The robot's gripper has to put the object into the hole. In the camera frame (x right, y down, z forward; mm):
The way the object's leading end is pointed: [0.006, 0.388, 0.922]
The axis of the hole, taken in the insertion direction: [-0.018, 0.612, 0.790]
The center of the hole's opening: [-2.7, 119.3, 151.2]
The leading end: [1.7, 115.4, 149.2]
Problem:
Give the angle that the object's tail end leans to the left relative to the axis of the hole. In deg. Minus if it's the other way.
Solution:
+1

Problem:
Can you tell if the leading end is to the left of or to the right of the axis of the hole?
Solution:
right

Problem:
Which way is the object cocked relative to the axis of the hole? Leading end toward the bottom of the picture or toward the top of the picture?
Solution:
up

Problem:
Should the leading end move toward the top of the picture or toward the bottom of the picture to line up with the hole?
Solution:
down
